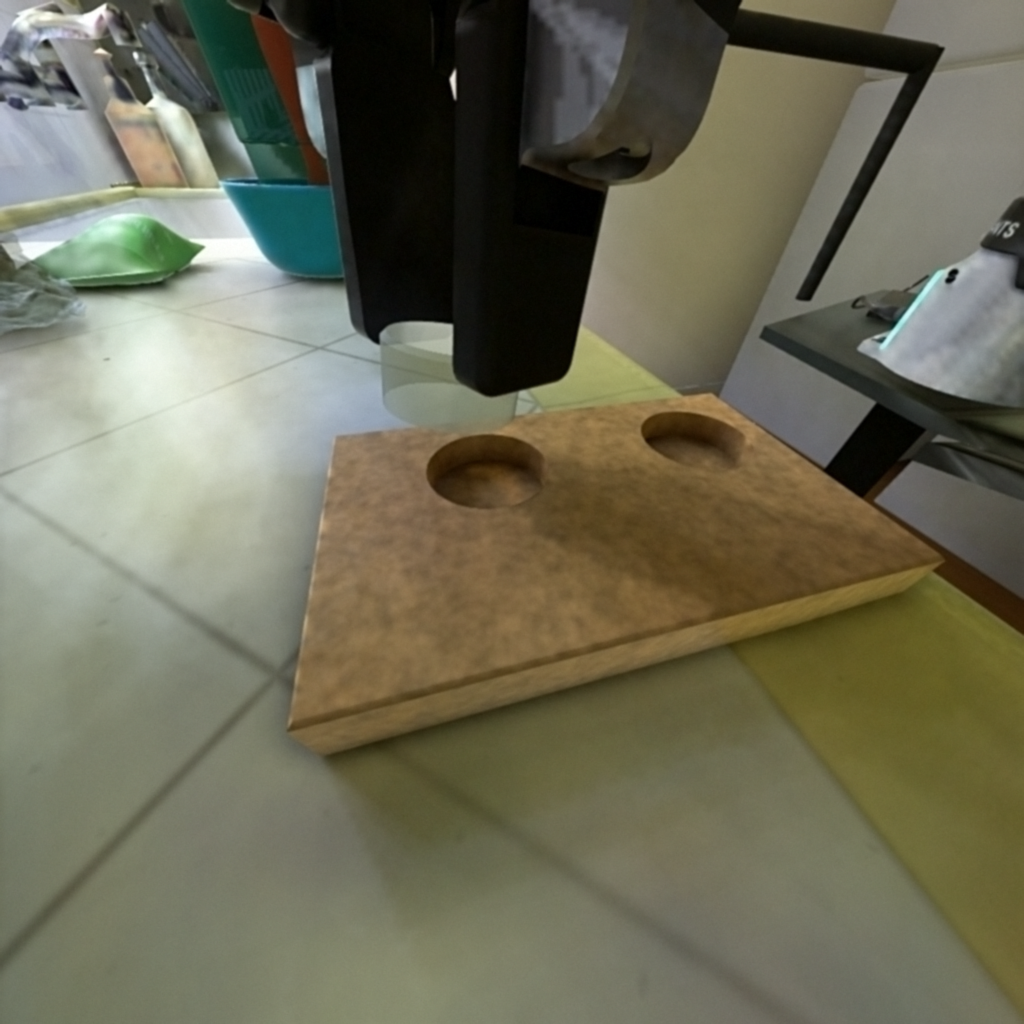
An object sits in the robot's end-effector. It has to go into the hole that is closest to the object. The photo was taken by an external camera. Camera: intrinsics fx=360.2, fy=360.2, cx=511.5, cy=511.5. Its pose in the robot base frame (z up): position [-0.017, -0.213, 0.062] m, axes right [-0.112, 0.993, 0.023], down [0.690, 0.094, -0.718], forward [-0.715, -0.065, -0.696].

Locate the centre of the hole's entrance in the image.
(487, 467)
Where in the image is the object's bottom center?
(451, 405)
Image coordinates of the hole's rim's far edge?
(483, 434)
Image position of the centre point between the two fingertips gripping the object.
(456, 358)
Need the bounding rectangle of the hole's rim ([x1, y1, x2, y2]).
[426, 434, 548, 508]
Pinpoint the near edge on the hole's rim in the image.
(492, 508)
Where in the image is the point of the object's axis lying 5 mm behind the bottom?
(452, 380)
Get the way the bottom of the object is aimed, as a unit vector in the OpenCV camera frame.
[-0.16, 0.79, 0.59]
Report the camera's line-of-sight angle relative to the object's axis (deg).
69
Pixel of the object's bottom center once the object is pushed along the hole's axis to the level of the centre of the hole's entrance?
(456, 456)
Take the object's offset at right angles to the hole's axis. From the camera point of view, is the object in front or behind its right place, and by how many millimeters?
Behind, 4.6 mm
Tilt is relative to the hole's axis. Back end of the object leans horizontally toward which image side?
Right
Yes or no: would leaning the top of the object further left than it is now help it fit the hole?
yes
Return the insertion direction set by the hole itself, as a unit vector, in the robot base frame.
[0.00, 0.00, -1.00]
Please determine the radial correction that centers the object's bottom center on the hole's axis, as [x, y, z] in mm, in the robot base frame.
[2.8, 7.9, 0.0]
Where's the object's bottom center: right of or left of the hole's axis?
Left
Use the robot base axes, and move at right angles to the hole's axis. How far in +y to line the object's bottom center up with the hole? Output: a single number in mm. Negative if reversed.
7.9
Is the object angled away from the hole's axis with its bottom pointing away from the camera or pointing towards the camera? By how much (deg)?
7° towards
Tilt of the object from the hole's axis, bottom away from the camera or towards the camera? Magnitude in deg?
7° towards
